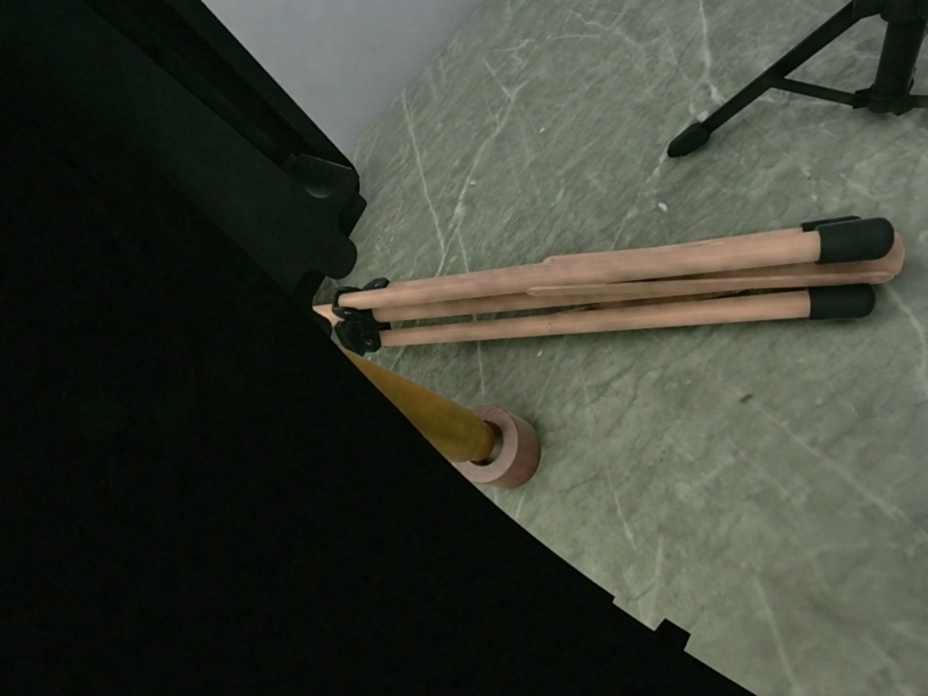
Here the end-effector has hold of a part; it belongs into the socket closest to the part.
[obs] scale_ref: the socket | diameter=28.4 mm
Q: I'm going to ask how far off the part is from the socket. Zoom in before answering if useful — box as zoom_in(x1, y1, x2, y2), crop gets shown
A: zoom_in(370, 370, 540, 540)
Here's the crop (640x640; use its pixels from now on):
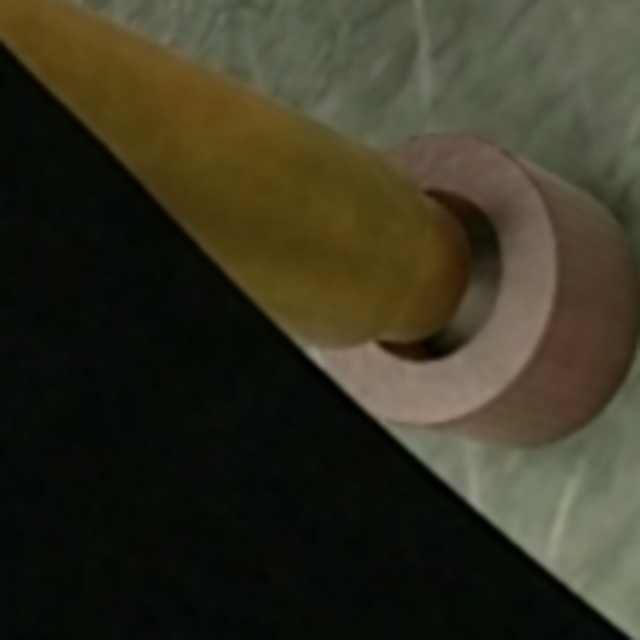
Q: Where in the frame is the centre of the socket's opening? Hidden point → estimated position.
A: (426, 274)
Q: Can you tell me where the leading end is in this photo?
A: (409, 269)
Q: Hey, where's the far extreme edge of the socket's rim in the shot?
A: (359, 249)
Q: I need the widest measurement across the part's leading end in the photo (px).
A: 146 px
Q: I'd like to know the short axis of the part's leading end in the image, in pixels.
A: 123 px
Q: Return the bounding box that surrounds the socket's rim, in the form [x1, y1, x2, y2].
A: [353, 188, 502, 363]
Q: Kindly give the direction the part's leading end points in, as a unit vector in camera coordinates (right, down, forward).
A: [0.51, 0.34, 0.79]
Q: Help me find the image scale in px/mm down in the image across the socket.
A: 6.2
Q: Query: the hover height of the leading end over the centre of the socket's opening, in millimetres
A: 2.5 mm
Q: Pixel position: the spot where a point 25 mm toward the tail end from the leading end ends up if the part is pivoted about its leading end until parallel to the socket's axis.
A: (323, 236)
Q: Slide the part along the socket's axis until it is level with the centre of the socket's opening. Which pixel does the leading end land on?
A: (417, 272)
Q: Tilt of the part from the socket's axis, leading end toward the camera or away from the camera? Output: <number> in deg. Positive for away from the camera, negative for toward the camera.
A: +3
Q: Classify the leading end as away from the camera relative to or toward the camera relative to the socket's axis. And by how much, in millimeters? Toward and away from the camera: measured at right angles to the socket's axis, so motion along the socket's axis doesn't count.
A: Away, 1.7 mm
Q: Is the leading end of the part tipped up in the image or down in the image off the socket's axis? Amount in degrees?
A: Up, 1°
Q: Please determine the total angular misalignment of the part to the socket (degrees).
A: 3°
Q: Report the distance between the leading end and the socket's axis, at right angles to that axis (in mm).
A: 1.7 mm
